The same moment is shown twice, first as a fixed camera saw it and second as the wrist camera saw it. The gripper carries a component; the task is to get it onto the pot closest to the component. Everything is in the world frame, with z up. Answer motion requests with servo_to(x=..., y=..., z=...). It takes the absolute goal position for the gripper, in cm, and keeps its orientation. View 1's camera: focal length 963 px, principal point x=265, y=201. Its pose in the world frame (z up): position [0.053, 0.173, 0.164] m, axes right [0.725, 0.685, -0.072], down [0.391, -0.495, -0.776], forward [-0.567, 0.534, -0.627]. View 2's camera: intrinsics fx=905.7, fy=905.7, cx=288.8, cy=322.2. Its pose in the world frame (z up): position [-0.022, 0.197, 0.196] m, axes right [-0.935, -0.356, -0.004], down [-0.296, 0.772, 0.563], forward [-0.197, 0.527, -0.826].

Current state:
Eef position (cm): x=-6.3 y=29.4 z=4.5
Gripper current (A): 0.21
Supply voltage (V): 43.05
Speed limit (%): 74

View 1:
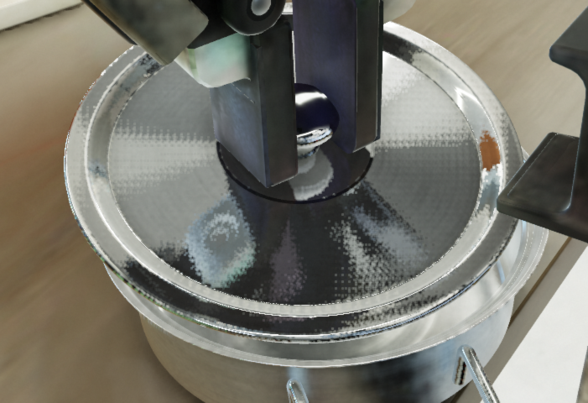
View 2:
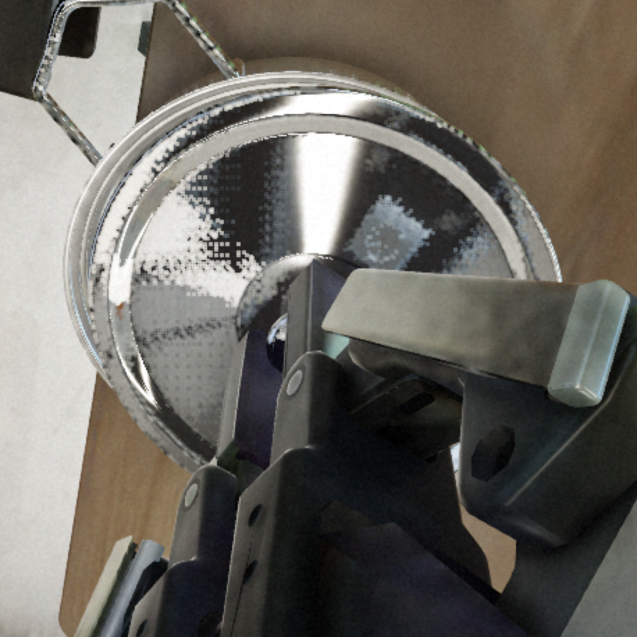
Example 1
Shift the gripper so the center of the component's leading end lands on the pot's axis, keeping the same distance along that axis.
servo_to(x=-5.8, y=29.6, z=4.5)
